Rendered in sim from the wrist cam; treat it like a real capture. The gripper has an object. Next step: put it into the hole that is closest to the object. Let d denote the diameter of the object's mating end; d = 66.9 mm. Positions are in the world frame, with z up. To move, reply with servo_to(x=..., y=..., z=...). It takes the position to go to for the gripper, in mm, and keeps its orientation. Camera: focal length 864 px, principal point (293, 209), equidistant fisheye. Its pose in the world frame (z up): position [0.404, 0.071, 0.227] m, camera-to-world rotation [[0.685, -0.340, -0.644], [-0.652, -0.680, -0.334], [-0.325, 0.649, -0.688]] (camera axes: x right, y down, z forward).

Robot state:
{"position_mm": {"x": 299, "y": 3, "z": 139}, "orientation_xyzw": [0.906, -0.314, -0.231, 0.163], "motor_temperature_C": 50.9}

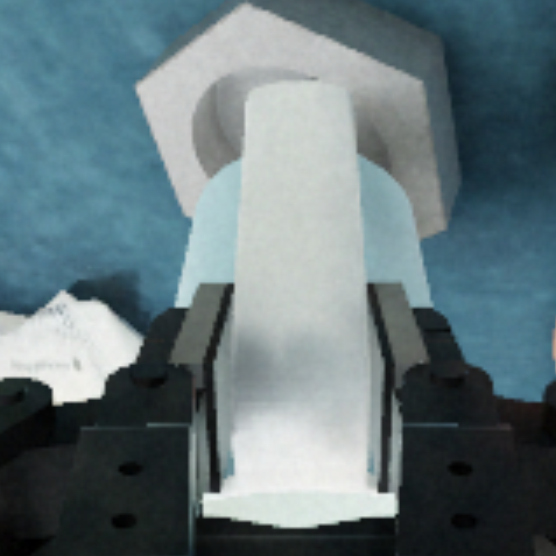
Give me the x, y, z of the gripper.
{"x": 299, "y": 3, "z": 139}

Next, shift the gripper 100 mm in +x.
servo_to(x=399, y=3, z=139)
